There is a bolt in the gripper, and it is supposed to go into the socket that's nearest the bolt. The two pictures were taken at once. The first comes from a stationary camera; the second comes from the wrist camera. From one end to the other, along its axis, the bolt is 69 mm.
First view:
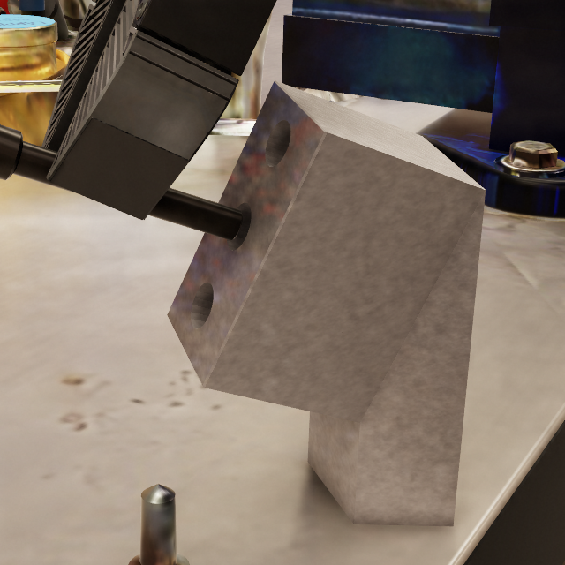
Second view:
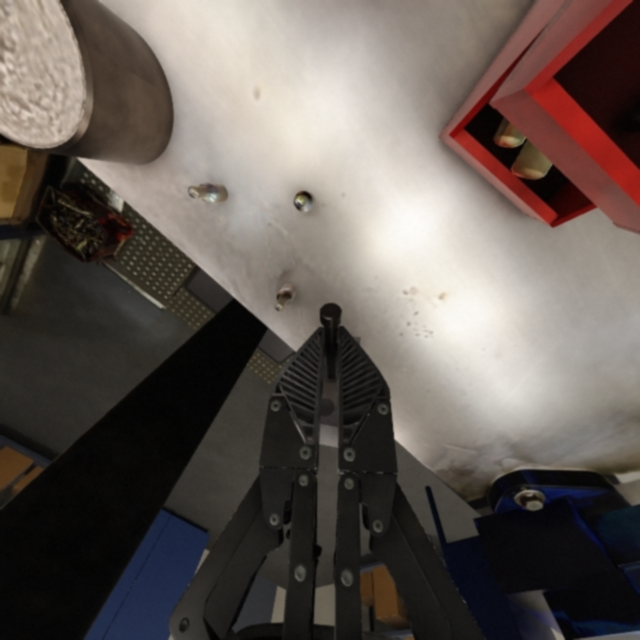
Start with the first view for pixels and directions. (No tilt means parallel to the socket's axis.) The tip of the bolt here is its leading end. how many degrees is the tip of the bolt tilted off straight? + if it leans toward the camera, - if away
+4°

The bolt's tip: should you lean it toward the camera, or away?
away

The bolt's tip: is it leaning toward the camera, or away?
toward
